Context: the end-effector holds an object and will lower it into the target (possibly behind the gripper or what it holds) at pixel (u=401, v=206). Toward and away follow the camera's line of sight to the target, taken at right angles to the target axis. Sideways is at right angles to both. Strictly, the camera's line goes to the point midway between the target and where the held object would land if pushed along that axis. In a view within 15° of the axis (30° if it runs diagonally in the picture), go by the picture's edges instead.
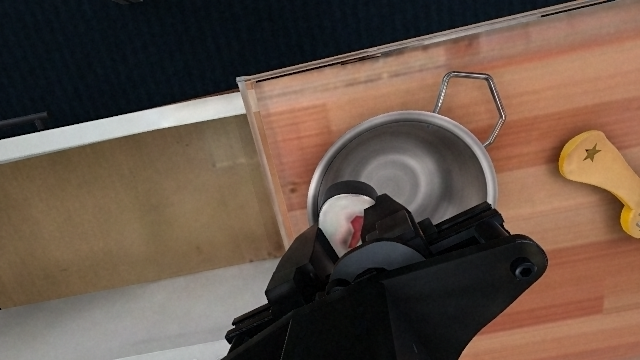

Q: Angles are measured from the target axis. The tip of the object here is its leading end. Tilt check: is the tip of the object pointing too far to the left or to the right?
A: right
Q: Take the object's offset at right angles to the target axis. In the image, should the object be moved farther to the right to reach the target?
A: Yes
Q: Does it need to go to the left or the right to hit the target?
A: right
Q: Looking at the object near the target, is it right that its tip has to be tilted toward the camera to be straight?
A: Yes
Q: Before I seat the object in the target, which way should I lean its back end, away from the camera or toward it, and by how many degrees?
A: Away from the camera, by 4 degrees.
